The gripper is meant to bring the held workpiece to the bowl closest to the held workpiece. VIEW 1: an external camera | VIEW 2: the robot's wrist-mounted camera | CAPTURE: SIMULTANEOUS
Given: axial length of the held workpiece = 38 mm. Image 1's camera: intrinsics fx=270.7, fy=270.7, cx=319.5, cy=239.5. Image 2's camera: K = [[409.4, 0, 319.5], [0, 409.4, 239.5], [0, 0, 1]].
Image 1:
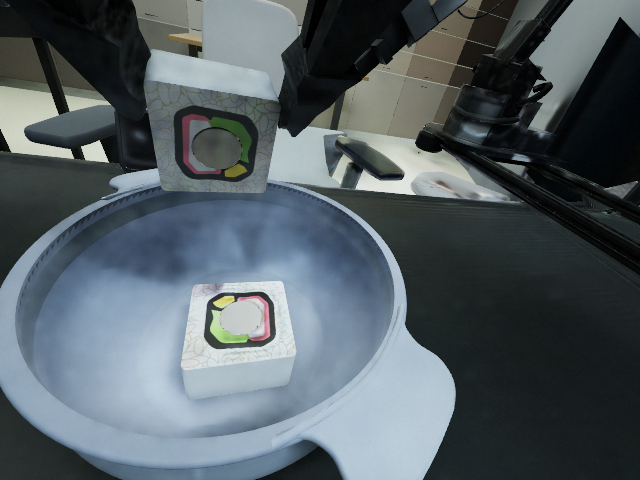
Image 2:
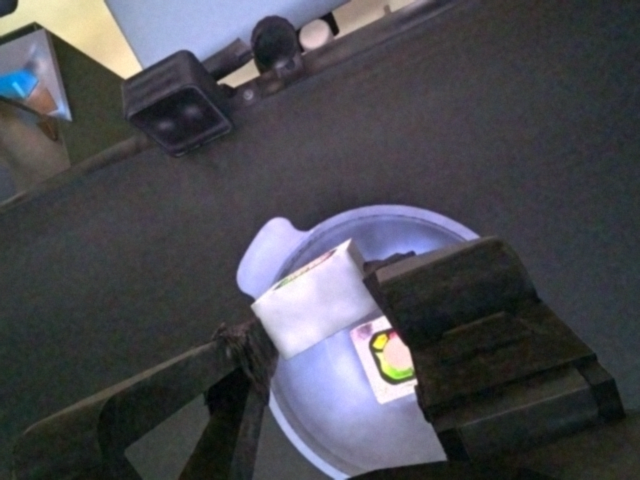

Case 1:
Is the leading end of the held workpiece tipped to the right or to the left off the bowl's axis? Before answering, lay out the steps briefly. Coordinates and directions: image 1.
Leading end at [215, 174]
30 mm back along its center line: [215, 100]
If it were straight, that would be at [211, 92]
The difference has a component of 4.5 px to the right
At about 3.25 px/mm, that's 4.5 / 3.25 = 1.4 mm
Its back end leans asin(1.4 / 30) = 3° that way, so its leading end points to the left
Answer: Left

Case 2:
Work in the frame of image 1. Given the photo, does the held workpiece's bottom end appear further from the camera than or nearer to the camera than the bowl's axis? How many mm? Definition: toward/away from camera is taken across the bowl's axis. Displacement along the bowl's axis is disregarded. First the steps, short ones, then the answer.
Leading end at [215, 174], bowl at [240, 249]
Gap along the axis ≈ 12.6 mm
Pushed straight in, it lands at [216, 201]
Its miss has a component of 47.4 px further from the camera
Scale that way ≈ 1.43 px/mm
Offset = 47.4 / 1.43 = 33.1 mm
Answer: Further, 33.1 mm

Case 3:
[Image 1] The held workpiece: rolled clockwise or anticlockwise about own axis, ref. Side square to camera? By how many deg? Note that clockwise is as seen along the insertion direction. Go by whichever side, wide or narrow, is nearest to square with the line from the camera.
Anticlockwise, 4°

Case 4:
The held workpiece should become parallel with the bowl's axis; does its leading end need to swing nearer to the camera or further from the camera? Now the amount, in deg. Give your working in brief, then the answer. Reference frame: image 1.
If it were straight, the held workpiece would be seen about 65° from end-on
It's seen about 52° from end-on
Its back end leans 65 - 52 = 13° nearer to the camera, so its leading end points further from the camera
Answer: Nearer, 13°

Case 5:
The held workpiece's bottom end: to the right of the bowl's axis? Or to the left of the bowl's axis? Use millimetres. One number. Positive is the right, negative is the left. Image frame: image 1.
-8.6

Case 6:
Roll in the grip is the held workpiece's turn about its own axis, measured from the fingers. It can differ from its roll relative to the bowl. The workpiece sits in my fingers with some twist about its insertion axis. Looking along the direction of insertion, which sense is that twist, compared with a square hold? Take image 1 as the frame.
Counterclockwise
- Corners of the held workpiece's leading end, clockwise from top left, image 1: [163, 155], [256, 161], [264, 193], [161, 191]
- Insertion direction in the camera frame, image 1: [-0.19, 0.80, 0.58]
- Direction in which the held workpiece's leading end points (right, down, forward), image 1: [-0.29, 0.63, 0.72]
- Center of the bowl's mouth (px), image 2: [384, 347]
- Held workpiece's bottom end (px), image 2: [327, 283]
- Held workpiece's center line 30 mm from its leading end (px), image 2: [317, 301]
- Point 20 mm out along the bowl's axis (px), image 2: [378, 355]
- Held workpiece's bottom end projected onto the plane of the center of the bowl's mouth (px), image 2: [334, 282]
